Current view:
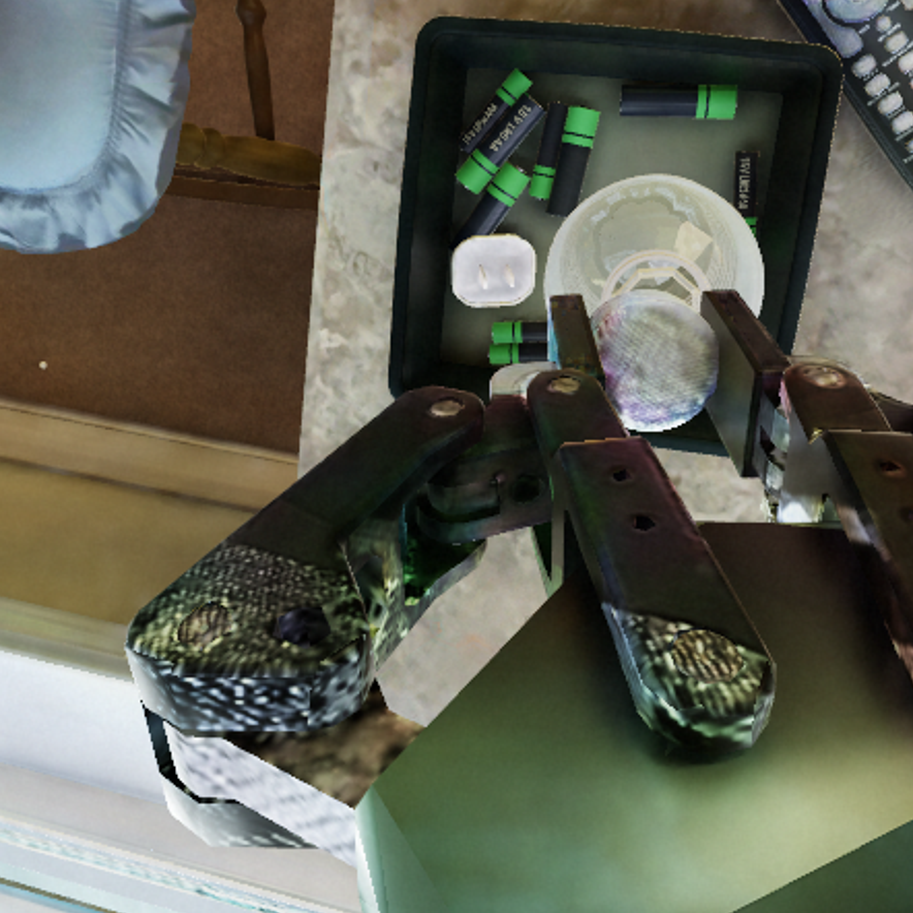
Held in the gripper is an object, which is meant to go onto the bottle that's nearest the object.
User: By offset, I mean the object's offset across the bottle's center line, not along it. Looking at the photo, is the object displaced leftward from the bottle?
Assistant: Yes
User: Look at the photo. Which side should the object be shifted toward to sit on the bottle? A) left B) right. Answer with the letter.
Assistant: B
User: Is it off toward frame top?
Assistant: No
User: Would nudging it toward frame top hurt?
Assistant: No
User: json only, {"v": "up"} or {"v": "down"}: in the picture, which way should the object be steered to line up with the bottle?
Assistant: {"v": "up"}
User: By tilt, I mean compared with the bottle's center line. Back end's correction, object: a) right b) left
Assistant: b
